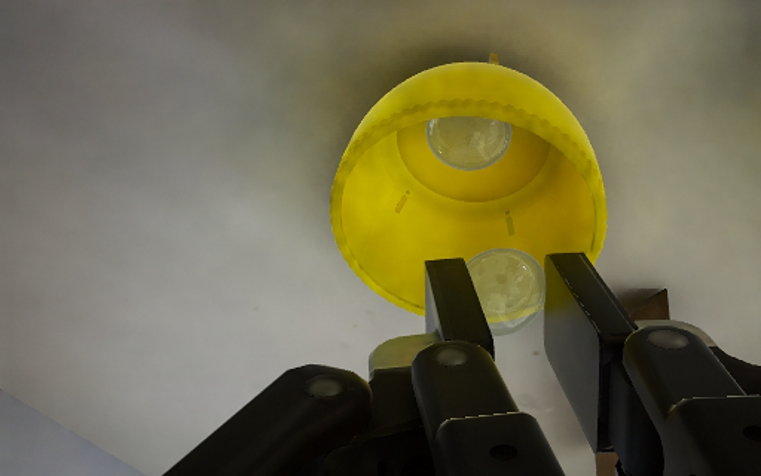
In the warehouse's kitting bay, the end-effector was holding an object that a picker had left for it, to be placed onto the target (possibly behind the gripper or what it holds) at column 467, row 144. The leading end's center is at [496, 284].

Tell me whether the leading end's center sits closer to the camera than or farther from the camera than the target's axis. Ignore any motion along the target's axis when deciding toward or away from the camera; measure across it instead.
Farther
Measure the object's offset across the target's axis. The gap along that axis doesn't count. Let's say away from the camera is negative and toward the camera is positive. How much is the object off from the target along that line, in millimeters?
-7 mm
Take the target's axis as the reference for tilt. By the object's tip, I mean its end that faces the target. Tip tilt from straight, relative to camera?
5° away from the camera.
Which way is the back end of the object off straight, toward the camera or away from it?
Toward the camera, by 5°.
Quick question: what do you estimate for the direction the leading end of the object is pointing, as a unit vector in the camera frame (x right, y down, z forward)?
[-0.08, -0.56, 0.82]
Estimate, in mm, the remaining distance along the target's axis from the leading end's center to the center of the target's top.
40 mm
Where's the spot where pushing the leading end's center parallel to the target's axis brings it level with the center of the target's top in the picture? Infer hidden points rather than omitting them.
[501, 170]
